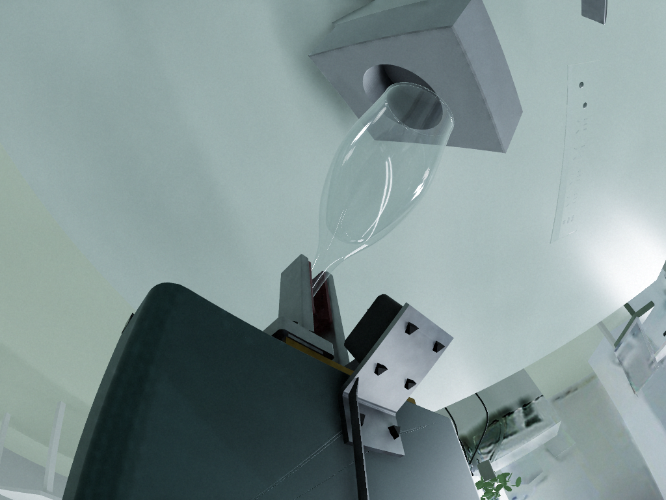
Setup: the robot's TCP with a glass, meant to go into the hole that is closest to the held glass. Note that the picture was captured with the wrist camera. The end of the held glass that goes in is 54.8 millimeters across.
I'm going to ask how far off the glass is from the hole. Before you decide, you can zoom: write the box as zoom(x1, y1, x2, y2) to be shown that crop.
zoom(200, 0, 520, 320)
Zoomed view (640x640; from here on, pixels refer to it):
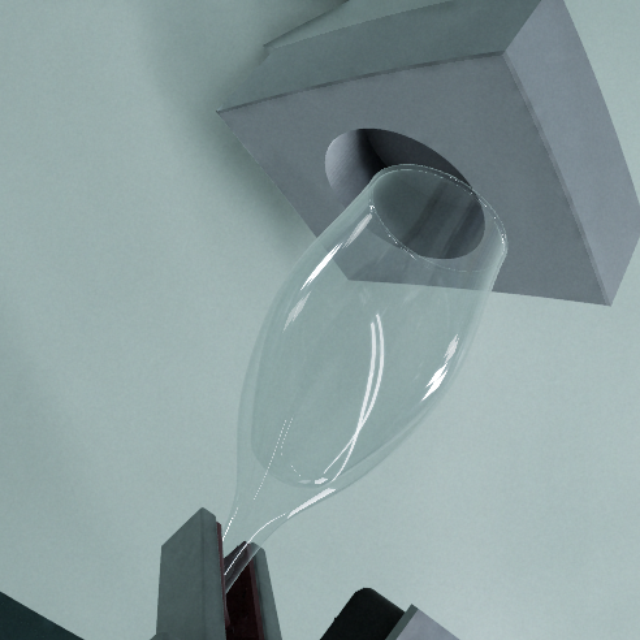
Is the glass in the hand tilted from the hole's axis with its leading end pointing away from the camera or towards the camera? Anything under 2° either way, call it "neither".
neither
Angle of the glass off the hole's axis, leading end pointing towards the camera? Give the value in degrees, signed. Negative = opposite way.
0
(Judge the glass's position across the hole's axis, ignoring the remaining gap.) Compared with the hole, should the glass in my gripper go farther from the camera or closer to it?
It should go farther from the camera.
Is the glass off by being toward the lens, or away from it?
Toward the lens, 8 mm.
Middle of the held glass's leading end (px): (437, 221)
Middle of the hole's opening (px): (402, 197)
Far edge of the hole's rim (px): (378, 237)
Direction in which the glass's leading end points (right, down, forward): [0.52, -0.84, 0.16]
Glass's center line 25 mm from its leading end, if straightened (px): (402, 276)
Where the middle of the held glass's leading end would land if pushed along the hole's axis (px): (445, 208)
